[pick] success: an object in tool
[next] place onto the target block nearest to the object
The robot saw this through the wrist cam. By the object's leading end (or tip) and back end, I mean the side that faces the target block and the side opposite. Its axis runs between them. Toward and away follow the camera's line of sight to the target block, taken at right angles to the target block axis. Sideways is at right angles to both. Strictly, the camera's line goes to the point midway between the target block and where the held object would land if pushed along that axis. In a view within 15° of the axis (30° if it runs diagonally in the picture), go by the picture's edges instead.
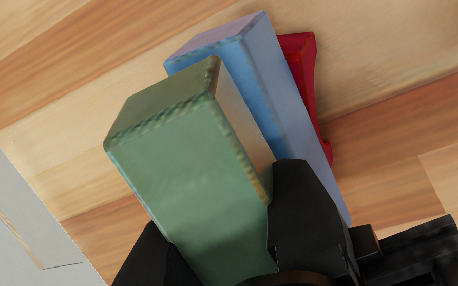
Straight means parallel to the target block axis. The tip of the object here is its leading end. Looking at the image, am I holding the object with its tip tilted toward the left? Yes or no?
Yes

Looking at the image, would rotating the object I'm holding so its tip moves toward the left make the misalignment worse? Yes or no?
Yes

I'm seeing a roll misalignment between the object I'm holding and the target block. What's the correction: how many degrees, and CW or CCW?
2.2° CW

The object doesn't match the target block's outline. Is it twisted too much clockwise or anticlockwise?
anticlockwise

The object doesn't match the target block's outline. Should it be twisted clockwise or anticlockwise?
clockwise

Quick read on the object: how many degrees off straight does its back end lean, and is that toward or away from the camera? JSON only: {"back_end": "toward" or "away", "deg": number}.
{"back_end": "toward", "deg": 8.5}
